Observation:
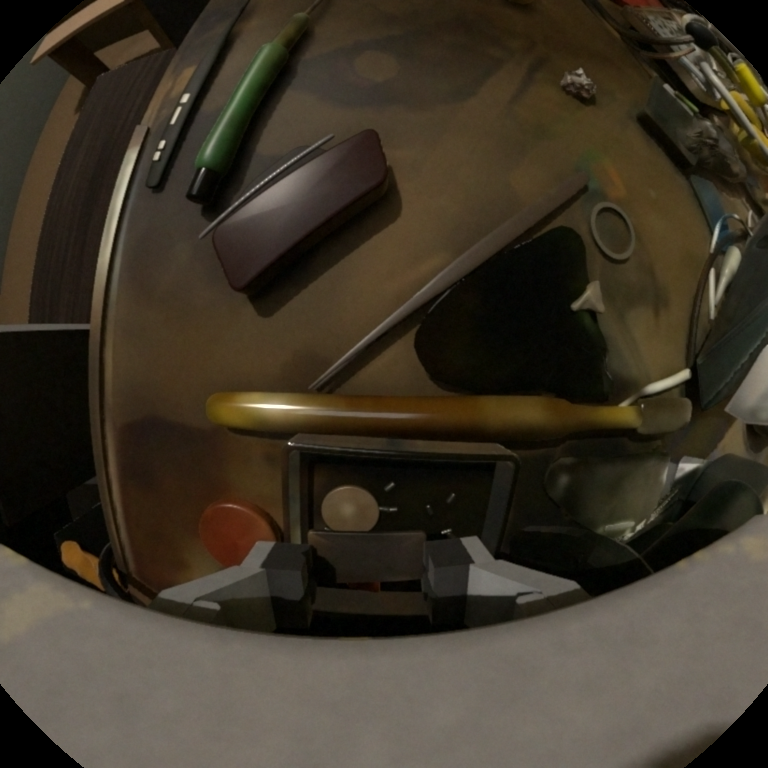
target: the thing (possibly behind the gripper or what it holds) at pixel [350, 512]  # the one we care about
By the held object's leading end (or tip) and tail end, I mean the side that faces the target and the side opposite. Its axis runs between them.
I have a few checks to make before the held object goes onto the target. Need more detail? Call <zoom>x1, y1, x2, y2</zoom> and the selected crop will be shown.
<zoom>280, 420, 470, 610</zoom>
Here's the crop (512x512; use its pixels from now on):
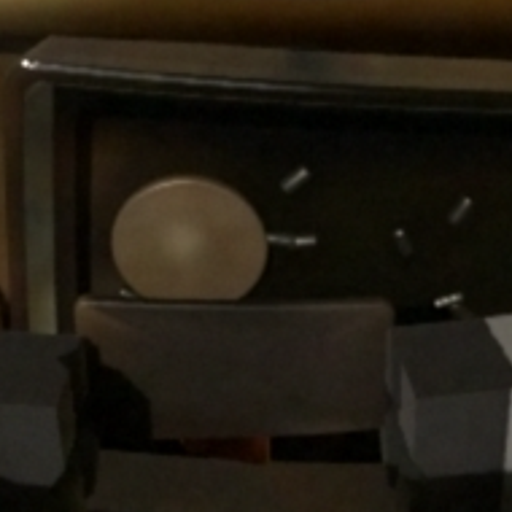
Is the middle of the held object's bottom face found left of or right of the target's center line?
right
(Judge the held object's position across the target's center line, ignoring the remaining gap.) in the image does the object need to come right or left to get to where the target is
left
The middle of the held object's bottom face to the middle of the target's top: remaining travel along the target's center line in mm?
27.3 mm
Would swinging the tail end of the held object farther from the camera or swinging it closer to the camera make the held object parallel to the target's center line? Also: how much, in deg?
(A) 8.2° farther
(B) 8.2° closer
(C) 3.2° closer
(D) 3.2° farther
A
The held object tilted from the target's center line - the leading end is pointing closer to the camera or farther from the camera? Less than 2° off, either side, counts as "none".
farther
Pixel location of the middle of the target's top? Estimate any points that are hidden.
(189, 249)
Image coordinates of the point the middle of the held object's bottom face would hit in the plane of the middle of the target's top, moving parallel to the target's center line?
(239, 235)
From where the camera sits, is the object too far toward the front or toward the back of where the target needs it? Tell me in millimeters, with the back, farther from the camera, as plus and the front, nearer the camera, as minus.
-2.7 mm
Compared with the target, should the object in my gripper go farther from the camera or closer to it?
It should go farther from the camera.
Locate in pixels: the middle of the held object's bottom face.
(237, 363)
